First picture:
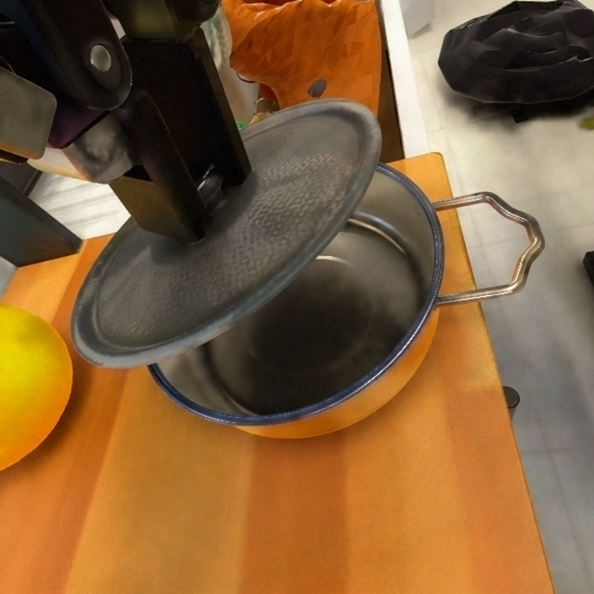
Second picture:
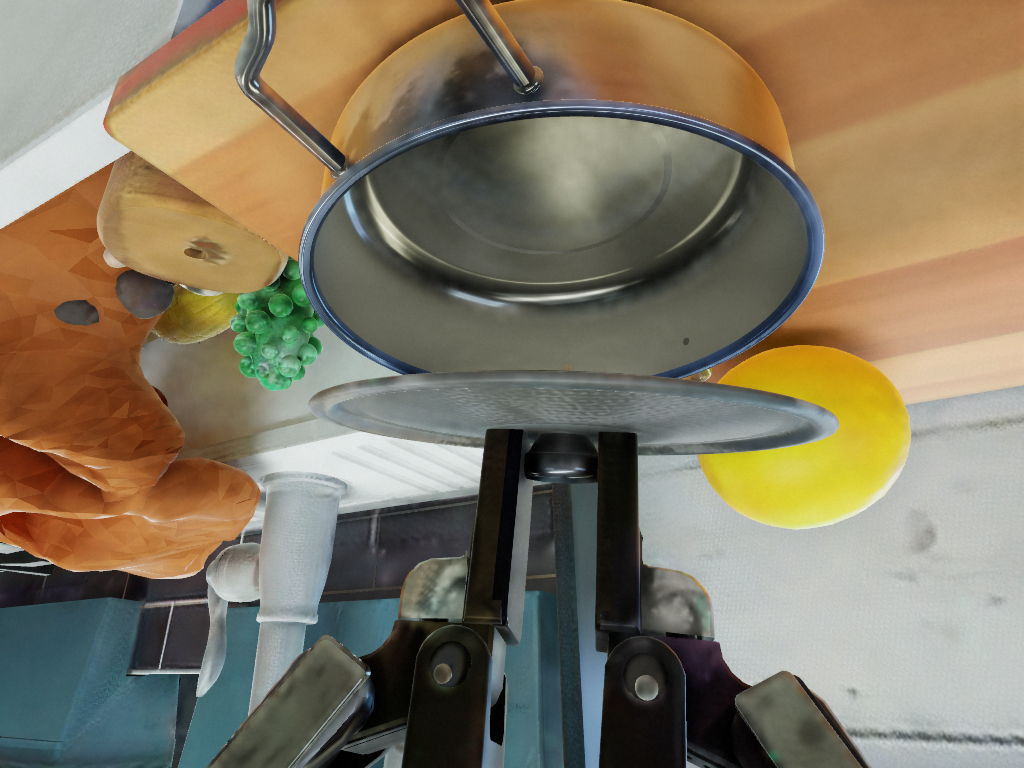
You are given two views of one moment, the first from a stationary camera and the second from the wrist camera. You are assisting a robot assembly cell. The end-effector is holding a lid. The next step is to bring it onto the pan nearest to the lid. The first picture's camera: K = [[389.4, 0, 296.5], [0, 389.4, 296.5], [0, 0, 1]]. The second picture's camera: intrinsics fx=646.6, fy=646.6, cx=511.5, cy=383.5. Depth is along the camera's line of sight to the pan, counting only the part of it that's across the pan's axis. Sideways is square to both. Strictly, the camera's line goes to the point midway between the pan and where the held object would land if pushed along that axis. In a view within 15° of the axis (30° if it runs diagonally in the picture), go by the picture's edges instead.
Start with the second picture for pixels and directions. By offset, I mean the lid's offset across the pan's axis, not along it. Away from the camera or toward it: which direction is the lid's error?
Away from the camera.
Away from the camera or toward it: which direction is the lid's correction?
Toward the camera.
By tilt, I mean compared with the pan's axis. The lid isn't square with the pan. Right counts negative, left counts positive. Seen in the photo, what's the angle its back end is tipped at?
4°
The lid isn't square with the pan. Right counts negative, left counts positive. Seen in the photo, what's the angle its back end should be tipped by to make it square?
-4°
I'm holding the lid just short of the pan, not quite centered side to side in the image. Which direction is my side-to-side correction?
Leftward.
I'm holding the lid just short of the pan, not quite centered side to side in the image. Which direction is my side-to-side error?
Rightward.
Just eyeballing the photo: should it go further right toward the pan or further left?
It should go further left.
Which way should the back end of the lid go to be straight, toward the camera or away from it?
Toward the camera, by 13°.
